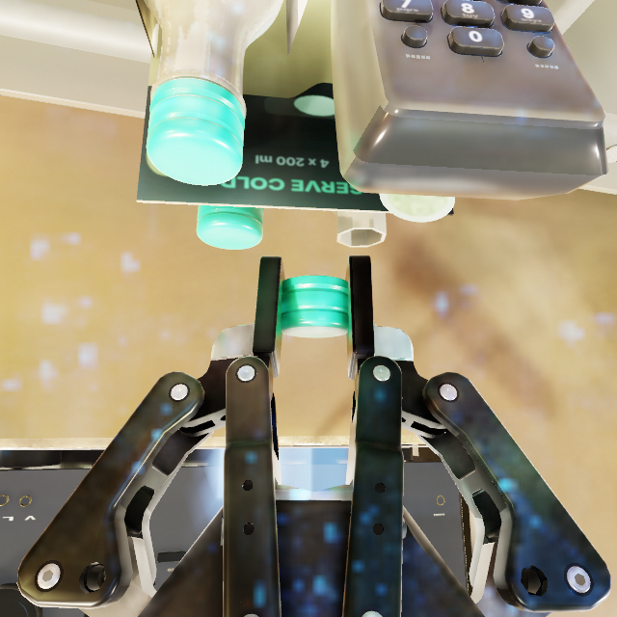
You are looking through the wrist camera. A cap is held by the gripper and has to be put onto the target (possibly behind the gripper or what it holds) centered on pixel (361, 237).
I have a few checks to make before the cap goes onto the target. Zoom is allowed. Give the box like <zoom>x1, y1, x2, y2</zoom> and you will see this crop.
<zoom>140, 110, 420, 390</zoom>
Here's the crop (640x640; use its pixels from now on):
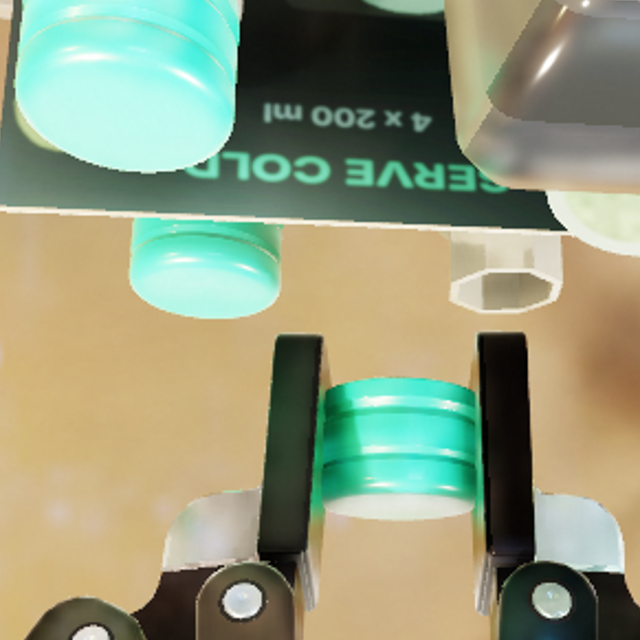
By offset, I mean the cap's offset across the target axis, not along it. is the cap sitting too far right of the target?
no
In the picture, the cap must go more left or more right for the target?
More right
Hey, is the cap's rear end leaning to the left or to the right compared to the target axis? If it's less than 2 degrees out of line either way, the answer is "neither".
neither
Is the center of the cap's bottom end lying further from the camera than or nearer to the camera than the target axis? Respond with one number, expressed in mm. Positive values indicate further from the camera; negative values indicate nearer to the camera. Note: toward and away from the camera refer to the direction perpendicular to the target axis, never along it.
-15.7
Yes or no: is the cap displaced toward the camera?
Yes
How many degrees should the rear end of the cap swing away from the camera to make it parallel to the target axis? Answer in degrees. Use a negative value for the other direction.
-1
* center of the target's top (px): (504, 292)
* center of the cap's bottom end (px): (399, 401)
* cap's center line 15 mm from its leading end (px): (398, 496)
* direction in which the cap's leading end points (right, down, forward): [0.01, -0.97, 0.24]
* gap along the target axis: 24.6 mm
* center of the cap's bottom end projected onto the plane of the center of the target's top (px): (399, 255)
